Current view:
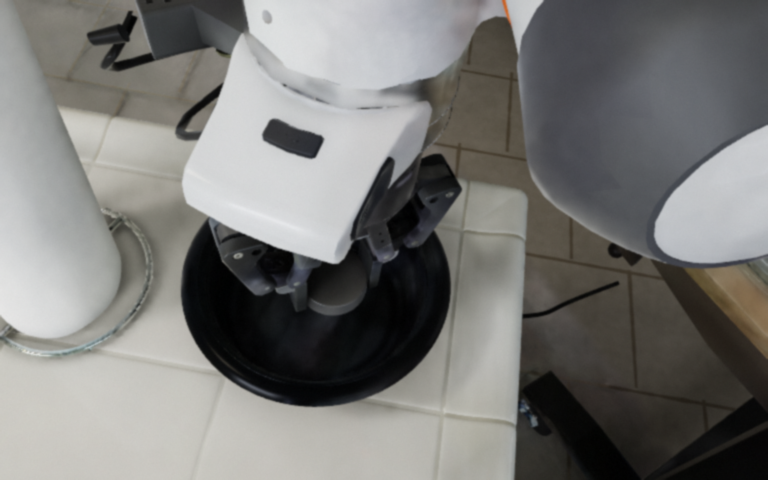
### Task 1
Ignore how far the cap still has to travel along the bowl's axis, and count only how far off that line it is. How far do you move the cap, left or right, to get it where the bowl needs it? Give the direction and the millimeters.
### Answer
10.3 mm left

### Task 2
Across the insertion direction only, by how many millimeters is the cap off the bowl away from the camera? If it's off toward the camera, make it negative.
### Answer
-11.4 mm
